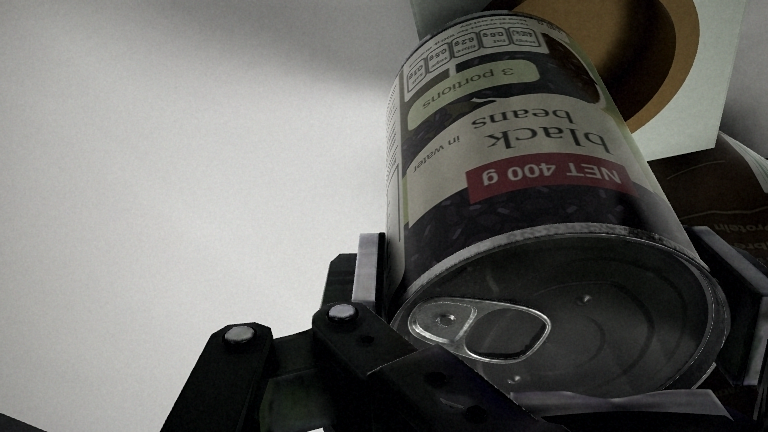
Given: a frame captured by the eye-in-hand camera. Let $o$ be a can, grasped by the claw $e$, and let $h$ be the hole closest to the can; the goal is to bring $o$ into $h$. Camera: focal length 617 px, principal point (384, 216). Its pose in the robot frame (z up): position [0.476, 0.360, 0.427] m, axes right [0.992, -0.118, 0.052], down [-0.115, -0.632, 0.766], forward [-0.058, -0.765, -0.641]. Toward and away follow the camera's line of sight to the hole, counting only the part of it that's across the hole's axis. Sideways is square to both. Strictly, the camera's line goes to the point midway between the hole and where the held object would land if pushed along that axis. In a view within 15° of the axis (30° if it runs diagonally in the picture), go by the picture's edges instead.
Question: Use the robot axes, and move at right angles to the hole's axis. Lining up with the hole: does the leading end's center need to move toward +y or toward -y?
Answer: -y
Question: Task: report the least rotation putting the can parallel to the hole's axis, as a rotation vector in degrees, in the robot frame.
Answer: [10, 2, 0]
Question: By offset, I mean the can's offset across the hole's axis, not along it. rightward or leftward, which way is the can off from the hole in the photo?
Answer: leftward
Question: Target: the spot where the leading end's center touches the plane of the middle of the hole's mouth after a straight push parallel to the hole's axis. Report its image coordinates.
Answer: (482, 81)
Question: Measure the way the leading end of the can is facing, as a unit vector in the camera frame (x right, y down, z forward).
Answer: [0.00, -0.65, 0.76]
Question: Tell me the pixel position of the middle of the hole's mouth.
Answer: (569, 74)
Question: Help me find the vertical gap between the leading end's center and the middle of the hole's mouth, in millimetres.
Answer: 15.9 mm
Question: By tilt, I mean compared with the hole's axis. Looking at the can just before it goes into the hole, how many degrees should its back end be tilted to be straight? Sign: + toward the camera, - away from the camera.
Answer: -10°
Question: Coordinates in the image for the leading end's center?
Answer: (489, 109)
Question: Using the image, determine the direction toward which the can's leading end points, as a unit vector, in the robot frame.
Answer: [0.03, -0.17, -0.98]
